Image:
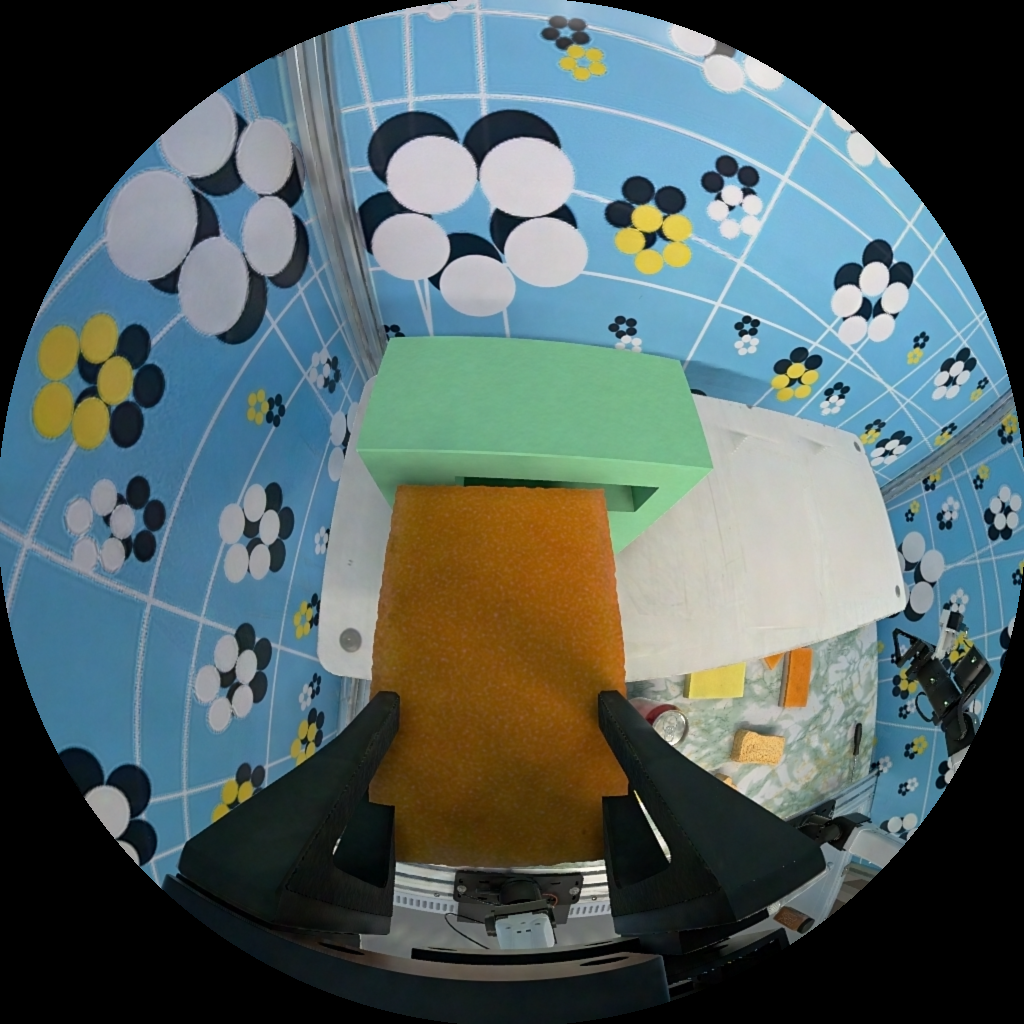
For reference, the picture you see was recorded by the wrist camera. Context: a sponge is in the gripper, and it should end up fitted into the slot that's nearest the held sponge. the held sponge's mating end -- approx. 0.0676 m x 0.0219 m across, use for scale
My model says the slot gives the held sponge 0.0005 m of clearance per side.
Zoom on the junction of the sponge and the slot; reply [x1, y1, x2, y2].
[290, 400, 870, 980]
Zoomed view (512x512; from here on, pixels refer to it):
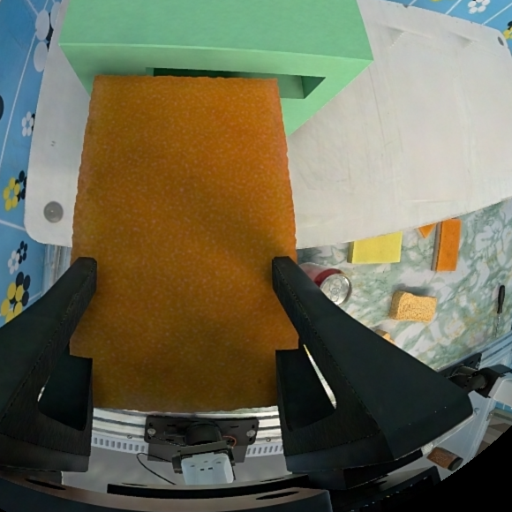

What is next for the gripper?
Swing the sponge's back end 5° farther from the camera, pivoting on its leading end. Shift the sponge 19.3 mm right and 1.4 mm farther from the camera. Then guide it straight in.

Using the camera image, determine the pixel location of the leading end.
(185, 89)

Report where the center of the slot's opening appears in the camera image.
(235, 84)

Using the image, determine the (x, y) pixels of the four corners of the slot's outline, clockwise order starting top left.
(145, 67), (326, 76), (305, 99), (149, 92)

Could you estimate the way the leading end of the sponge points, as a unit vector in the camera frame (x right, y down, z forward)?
[0.00, -0.89, 0.46]

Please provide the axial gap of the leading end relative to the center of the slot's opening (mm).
2.6

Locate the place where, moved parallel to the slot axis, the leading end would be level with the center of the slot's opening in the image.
(185, 83)
